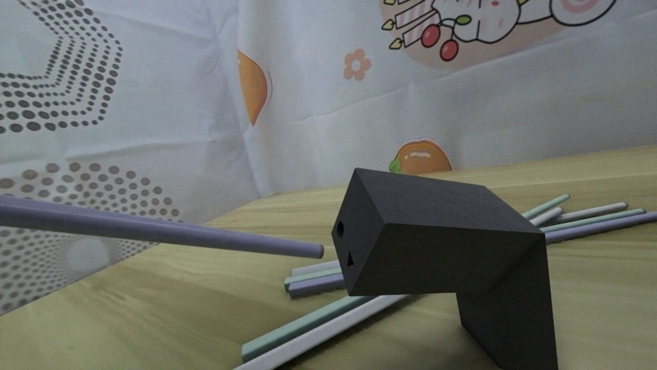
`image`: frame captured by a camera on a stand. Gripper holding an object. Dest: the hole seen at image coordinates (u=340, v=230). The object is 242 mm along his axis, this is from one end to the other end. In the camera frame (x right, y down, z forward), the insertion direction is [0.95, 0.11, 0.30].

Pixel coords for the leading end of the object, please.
(322, 252)
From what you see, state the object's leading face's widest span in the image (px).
15
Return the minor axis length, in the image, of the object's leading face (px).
5
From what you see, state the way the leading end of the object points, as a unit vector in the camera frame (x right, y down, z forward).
[0.92, 0.21, 0.33]
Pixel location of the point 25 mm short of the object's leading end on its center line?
(228, 239)
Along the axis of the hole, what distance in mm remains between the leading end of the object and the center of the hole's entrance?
8.8 mm
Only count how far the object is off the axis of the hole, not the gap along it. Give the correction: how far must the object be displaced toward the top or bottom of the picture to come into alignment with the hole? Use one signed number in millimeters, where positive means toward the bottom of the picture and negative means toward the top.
-6.7 mm
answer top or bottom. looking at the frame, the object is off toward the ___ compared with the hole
bottom
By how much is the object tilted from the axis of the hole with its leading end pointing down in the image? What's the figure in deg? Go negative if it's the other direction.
+6
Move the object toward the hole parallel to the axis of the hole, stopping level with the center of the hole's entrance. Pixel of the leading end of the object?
(350, 252)
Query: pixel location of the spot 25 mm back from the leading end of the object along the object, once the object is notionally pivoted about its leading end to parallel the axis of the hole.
(227, 249)
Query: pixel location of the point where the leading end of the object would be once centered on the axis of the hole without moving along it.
(314, 228)
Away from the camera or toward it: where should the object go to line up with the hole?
Away from it
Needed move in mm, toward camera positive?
-8.8 mm
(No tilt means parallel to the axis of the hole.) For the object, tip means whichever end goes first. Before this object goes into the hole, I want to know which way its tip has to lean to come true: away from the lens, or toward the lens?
Toward the lens
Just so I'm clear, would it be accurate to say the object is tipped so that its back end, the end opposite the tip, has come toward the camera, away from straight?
Yes
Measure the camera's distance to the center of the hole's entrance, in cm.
8.2 cm
